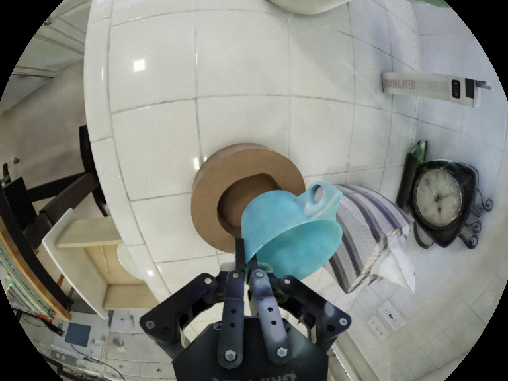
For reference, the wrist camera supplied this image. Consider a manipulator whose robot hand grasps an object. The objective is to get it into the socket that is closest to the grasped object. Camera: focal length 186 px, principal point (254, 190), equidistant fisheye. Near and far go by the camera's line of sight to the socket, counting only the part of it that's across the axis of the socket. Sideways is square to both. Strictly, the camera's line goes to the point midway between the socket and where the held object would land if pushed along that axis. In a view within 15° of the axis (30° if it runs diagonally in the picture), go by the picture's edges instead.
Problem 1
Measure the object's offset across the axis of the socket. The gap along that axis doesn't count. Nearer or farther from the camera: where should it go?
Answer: nearer

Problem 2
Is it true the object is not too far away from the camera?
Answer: No

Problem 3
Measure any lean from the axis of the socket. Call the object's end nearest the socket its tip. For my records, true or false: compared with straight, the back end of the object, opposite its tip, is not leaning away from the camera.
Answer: False

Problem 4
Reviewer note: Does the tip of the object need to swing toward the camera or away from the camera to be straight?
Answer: The tip needs to swing 8° away from the camera.
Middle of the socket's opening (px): (252, 209)
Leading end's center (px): (270, 214)
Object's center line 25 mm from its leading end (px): (279, 230)
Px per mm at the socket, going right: 0.9
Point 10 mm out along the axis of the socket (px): (255, 214)
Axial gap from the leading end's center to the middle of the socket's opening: 13.9 mm
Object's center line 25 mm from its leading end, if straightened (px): (278, 227)
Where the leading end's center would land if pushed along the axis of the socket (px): (266, 208)
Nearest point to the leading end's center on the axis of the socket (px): (256, 215)
